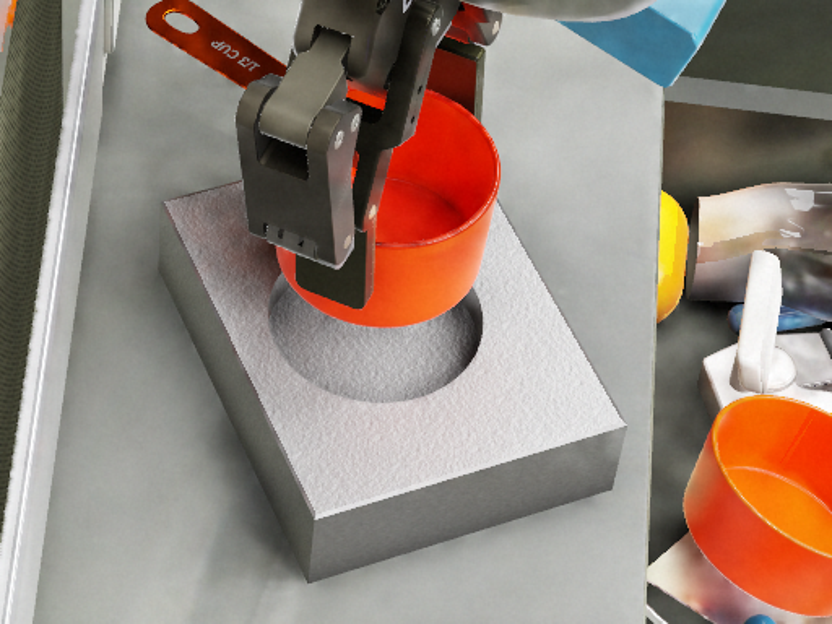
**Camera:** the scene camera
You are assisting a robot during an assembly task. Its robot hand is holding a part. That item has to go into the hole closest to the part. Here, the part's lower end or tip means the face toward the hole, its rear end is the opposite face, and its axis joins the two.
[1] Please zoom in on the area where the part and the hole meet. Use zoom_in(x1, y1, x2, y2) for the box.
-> zoom_in(160, 10, 590, 440)
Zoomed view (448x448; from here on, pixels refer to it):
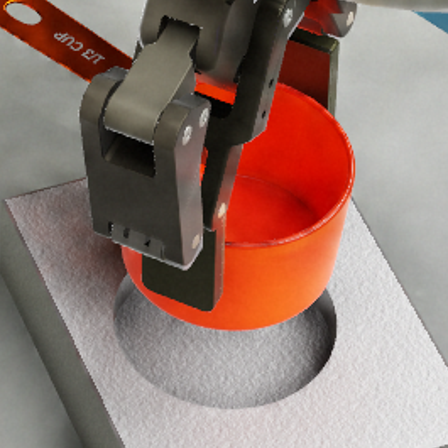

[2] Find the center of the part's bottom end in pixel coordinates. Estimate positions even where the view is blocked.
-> (227,252)

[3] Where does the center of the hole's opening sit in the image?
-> (225,319)

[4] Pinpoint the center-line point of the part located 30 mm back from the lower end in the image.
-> (235,181)

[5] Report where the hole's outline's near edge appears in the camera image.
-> (214,408)

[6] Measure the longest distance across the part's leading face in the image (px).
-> 211 px

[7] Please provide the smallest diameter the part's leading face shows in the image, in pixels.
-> 158 px

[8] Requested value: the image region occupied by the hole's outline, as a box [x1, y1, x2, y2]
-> [113, 233, 336, 408]

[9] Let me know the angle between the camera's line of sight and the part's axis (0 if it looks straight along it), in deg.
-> 41°

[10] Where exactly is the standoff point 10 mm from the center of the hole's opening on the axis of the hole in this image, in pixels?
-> (227,297)

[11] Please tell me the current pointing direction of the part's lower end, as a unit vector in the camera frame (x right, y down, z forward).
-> [-0.08, 0.64, 0.76]

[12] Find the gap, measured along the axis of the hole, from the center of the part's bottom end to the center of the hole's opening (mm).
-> 16 mm

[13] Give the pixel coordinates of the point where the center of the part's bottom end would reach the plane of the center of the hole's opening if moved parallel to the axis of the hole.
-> (223,287)

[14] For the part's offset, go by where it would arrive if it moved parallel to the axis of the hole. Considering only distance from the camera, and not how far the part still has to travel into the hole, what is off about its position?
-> It is too far from the camera

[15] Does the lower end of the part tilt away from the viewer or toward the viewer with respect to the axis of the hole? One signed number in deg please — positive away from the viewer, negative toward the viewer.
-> -1
